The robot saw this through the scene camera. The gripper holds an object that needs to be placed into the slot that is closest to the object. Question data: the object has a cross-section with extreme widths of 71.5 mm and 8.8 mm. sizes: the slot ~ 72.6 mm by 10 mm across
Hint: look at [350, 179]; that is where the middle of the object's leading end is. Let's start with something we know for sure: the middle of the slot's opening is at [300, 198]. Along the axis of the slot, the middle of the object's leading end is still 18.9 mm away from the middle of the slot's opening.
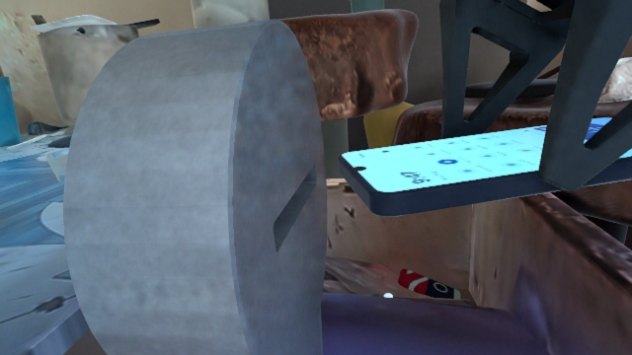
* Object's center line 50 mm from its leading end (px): [461, 164]
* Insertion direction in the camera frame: [-0.98, 0.03, 0.19]
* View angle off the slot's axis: 76°
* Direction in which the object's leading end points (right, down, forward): [-0.98, 0.14, -0.11]
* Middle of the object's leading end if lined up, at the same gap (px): [347, 197]
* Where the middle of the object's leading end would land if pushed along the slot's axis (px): [307, 181]
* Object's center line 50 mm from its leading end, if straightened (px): [475, 175]
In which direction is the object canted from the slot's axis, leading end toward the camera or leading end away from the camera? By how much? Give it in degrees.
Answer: Toward, 17°
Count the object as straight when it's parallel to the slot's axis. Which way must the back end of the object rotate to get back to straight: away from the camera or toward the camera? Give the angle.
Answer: Toward the camera, 17°
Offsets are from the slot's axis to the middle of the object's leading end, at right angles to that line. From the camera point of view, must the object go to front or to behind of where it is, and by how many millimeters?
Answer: To front, 14.3 mm
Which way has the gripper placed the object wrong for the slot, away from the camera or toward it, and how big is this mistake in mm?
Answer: Away from the camera, 14.3 mm.
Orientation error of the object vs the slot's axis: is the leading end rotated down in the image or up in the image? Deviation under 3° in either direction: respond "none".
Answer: Down
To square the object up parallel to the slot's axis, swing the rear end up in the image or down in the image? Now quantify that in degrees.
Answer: Down, 7°
